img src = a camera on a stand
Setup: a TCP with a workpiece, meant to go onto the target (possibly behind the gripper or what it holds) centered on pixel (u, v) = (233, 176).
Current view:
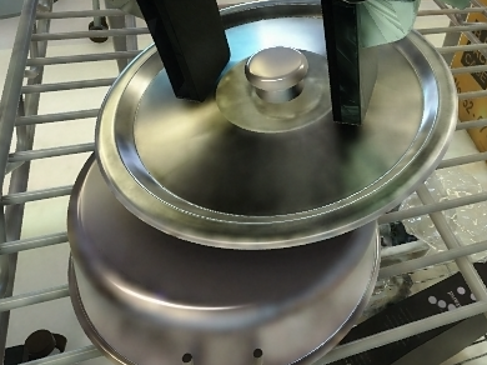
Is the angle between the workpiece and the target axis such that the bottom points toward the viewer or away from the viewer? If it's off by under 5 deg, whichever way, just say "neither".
neither
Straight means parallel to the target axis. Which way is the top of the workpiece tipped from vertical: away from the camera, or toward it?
toward
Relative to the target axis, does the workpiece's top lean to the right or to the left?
left
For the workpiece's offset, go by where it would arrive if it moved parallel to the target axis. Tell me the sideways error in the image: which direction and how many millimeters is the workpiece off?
Right, 14 mm
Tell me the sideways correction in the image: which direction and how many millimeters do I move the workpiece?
Left, 14 mm
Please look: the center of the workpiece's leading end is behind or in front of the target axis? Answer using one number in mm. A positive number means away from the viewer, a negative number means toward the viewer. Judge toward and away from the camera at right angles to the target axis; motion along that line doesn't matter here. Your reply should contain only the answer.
11
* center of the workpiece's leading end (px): [282, 98]
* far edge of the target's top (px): [238, 87]
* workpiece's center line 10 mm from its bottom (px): [277, 71]
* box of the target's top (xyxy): [71, 87, 373, 312]
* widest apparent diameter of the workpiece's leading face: 305 px
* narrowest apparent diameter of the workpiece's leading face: 206 px
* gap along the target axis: 21 mm
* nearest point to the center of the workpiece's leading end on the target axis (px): [231, 123]
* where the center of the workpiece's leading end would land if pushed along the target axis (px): [279, 150]
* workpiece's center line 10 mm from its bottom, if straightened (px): [283, 70]
